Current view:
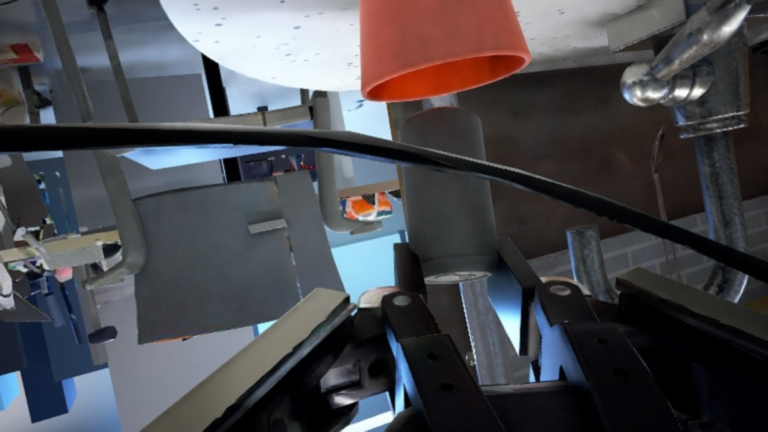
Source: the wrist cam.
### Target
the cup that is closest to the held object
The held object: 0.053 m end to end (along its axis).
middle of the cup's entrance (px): (444, 81)
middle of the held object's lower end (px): (438, 123)
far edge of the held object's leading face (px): (441, 139)
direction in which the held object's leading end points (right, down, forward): [-0.07, -0.96, 0.28]
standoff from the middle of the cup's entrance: 14 mm
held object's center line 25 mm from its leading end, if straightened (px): (451, 195)
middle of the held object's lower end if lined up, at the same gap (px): (451, 120)
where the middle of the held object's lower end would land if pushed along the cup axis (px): (431, 83)
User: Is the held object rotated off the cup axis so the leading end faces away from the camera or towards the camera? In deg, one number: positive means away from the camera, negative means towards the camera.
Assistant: 20
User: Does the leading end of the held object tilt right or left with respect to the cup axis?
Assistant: right
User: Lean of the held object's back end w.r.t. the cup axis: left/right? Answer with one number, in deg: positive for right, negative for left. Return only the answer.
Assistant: -3
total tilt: 20°
